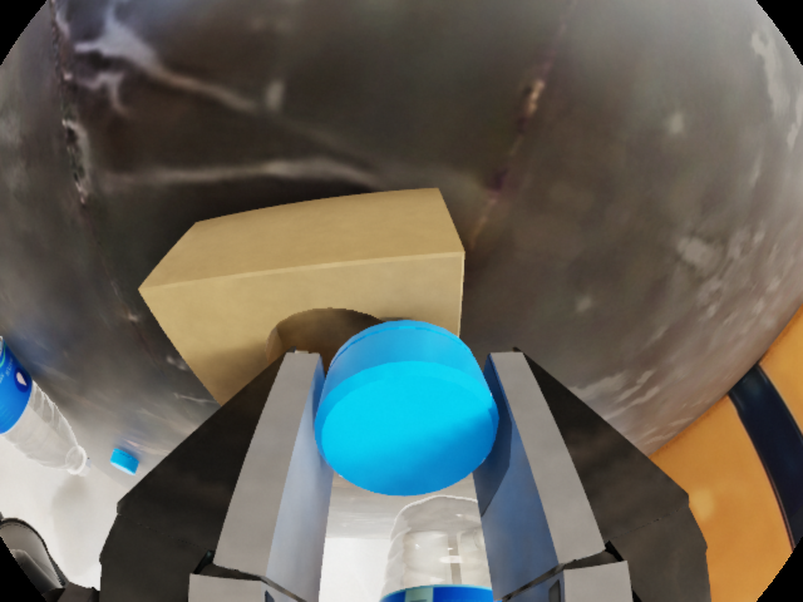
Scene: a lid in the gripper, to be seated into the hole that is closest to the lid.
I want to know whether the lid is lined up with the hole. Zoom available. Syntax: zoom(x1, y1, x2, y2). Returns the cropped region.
zoom(210, 132, 680, 602)
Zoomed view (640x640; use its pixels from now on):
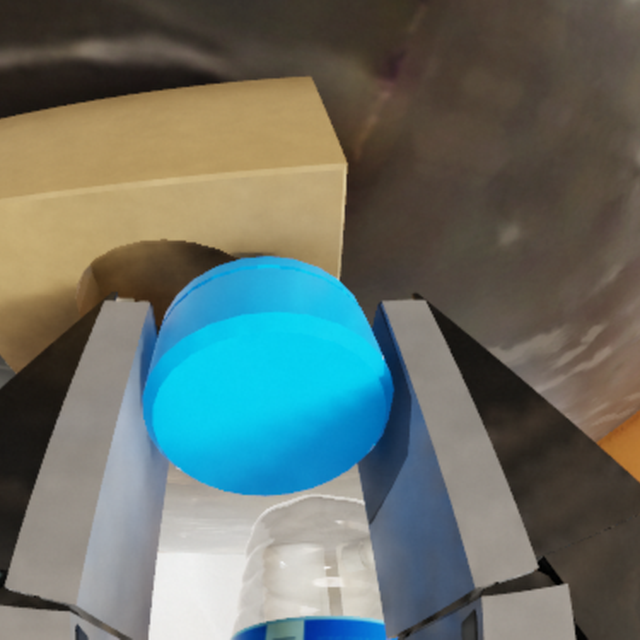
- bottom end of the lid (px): [264, 351]
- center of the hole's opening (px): [175, 316]
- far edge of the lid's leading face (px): [256, 425]
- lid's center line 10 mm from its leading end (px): [268, 397]
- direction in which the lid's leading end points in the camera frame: [-0.04, -0.33, 0.94]
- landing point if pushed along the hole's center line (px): [261, 312]
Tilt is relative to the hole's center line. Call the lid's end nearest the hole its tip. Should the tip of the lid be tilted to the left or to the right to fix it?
The tip should be tilted to the left.
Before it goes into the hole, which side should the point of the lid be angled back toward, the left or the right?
It should be angled back toward the left.
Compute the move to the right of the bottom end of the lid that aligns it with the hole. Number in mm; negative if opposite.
-13.3
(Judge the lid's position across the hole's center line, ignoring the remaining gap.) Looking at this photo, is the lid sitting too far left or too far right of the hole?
It's sitting too far right.
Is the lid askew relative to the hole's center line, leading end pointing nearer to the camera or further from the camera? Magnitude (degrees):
21 degrees further
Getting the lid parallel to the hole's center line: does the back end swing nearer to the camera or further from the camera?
further
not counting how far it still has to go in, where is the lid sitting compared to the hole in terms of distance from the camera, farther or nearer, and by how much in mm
nearer, 1.5 mm
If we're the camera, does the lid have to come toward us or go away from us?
away from us
